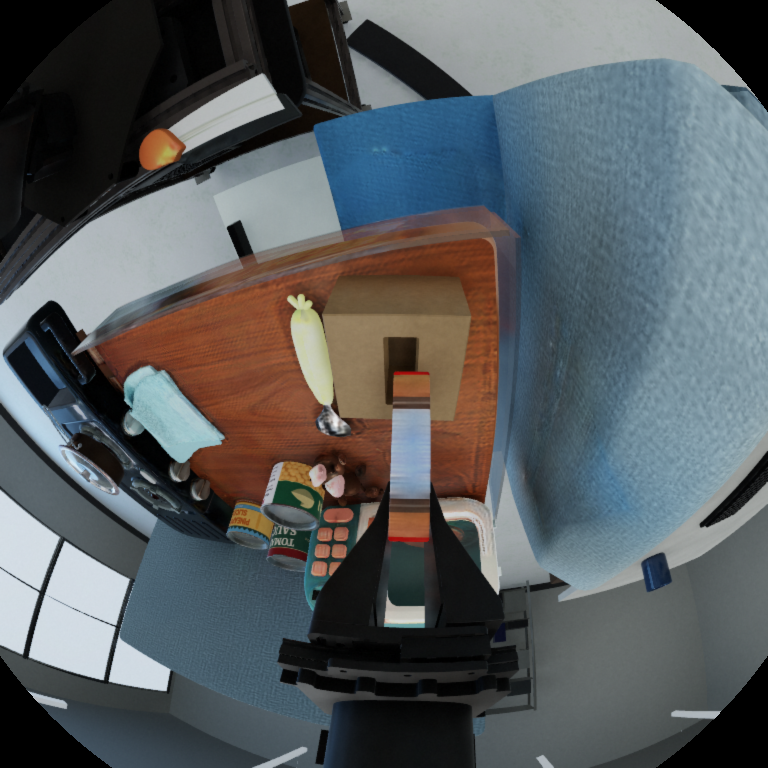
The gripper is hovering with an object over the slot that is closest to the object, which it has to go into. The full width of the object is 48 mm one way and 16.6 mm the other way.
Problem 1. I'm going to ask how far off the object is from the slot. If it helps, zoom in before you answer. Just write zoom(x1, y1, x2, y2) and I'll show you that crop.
zoom(210, 250, 510, 550)
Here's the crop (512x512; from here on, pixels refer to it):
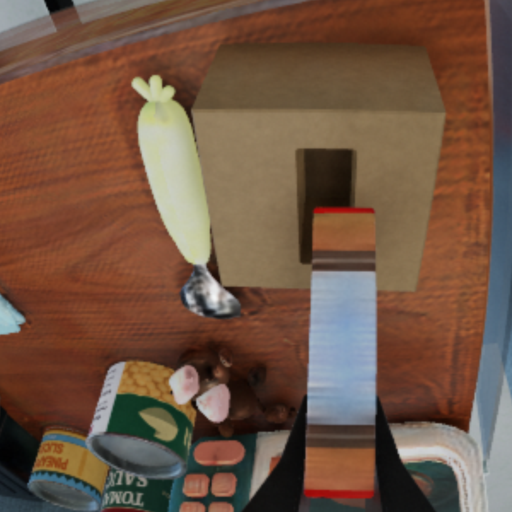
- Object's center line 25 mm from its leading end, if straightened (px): (343, 301)
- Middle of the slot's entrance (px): (325, 211)
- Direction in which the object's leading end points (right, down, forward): [0.04, -0.92, 0.38]
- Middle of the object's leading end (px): (344, 239)
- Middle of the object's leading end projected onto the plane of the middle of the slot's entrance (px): (344, 211)
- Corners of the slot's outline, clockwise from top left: (295, 148), (357, 149), (351, 265), (299, 263)

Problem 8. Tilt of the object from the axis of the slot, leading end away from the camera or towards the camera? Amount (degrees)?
25° towards

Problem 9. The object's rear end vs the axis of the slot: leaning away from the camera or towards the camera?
Away
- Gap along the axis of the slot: 12.9 mm

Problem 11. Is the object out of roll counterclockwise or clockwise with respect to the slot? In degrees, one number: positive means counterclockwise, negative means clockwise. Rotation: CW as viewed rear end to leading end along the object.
1
